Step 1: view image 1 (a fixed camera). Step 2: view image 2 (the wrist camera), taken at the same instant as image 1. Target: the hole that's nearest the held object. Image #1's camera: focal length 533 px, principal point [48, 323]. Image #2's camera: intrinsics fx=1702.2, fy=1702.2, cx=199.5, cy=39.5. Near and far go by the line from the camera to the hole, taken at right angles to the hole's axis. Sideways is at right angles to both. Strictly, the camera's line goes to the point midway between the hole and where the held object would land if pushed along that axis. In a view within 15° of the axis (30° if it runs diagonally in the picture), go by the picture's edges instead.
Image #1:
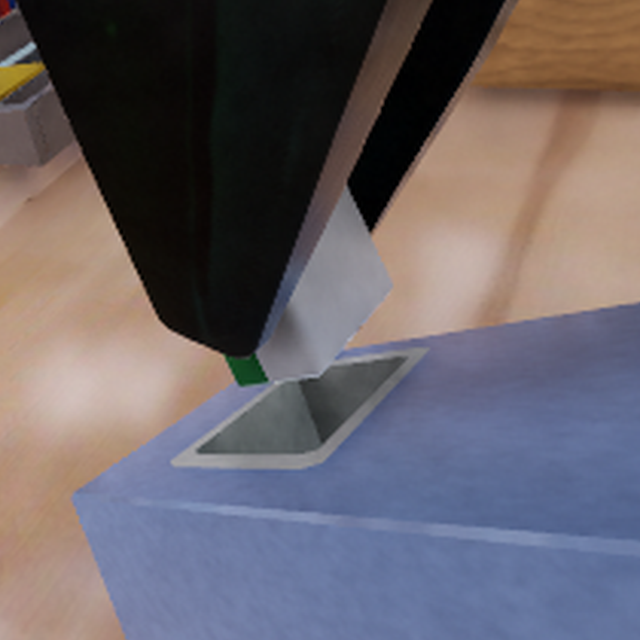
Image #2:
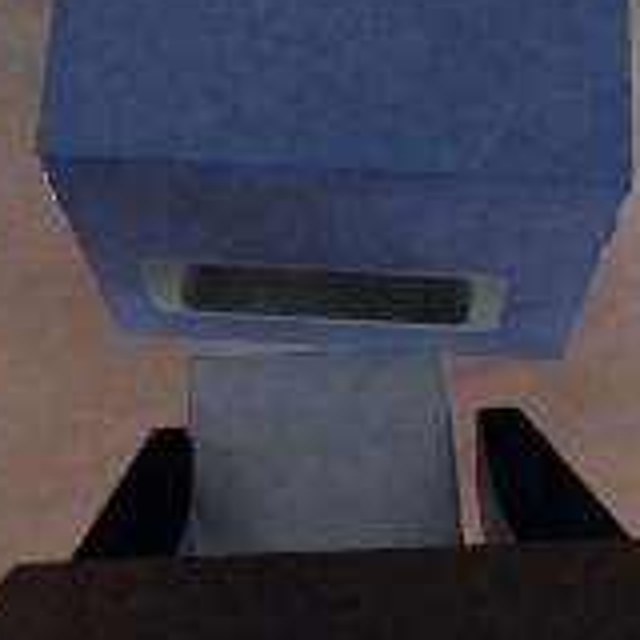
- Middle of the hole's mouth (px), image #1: [304, 403]
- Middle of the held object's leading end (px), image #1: [321, 338]
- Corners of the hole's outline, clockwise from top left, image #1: [188, 455], [298, 370], [411, 355], [313, 454]
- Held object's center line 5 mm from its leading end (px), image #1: [304, 303]
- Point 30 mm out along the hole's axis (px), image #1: [224, 190]
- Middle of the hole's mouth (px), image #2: [322, 295]
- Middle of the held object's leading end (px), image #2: [315, 359]
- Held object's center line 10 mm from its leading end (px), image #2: [321, 462]
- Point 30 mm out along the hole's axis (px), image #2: [305, 597]
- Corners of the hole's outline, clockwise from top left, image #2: [168, 262], [476, 279], [467, 326], [183, 310]
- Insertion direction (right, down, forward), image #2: [0.08, -0.90, 0.43]
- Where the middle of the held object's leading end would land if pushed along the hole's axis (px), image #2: [320, 280]
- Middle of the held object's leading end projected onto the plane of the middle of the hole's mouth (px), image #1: [343, 399]
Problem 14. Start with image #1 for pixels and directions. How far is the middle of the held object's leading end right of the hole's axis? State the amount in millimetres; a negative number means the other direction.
4.5
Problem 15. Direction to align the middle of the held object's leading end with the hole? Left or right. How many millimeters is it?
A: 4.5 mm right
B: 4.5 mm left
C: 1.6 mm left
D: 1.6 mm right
B
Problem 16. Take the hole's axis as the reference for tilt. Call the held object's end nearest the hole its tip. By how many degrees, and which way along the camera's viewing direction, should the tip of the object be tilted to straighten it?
5° toward the camera
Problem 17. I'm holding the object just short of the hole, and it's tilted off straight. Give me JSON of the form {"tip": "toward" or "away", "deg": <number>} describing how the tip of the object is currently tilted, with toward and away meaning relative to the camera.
{"tip": "away", "deg": 5}
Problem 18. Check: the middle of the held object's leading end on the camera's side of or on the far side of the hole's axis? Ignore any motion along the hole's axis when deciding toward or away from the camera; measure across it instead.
Camera's side
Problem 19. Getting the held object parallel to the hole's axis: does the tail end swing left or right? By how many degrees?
Right, 5 degrees
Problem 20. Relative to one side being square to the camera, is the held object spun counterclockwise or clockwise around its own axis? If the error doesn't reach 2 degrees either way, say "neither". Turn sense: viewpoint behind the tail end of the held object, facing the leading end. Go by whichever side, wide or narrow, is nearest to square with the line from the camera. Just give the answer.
Clockwise
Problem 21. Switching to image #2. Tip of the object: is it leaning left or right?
Left.
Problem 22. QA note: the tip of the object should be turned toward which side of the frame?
Right
